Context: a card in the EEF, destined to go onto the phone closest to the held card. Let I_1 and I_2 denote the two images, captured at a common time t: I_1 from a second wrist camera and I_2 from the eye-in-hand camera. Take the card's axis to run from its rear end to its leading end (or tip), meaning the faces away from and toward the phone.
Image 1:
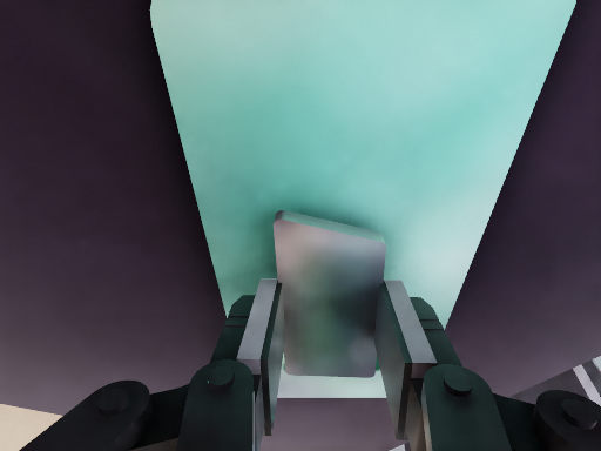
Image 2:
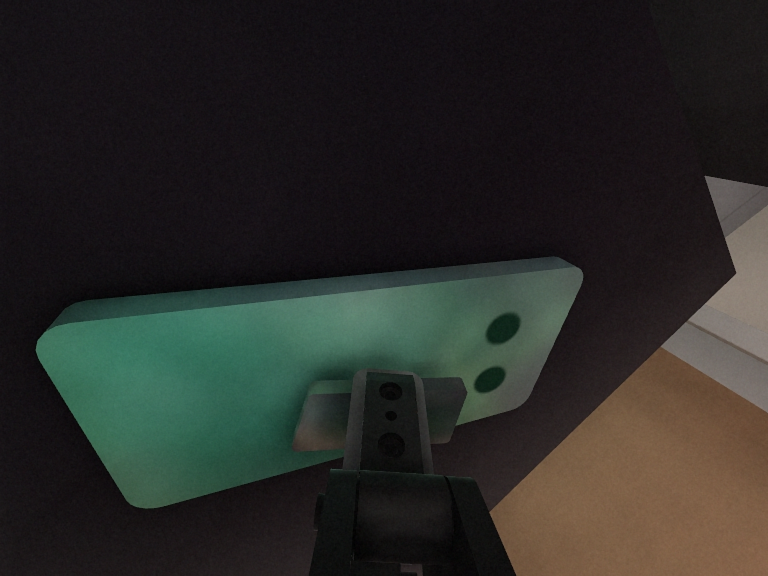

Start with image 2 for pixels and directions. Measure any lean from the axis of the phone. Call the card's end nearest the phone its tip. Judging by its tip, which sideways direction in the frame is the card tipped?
Right
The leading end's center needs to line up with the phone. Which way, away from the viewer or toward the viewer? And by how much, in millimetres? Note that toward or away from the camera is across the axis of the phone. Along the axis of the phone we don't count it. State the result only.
Toward, 3.0 mm
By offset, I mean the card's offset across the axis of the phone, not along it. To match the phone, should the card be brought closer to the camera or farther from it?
Closer
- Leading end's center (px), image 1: [329, 296]
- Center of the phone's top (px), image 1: [340, 282]
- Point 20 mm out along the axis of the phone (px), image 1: [346, 335]
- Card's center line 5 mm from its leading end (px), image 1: [329, 307]
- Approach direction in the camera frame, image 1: [-0.01, -0.67, 0.74]
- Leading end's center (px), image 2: [375, 408]
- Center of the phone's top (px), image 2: [377, 382]
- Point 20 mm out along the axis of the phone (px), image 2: [397, 426]
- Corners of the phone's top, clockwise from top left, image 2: [21, 327], [590, 265], [530, 405], [131, 517]
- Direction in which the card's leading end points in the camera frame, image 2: [-0.10, -0.52, 0.85]
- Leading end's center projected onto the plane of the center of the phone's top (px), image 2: [369, 391]
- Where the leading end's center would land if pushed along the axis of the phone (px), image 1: [327, 276]
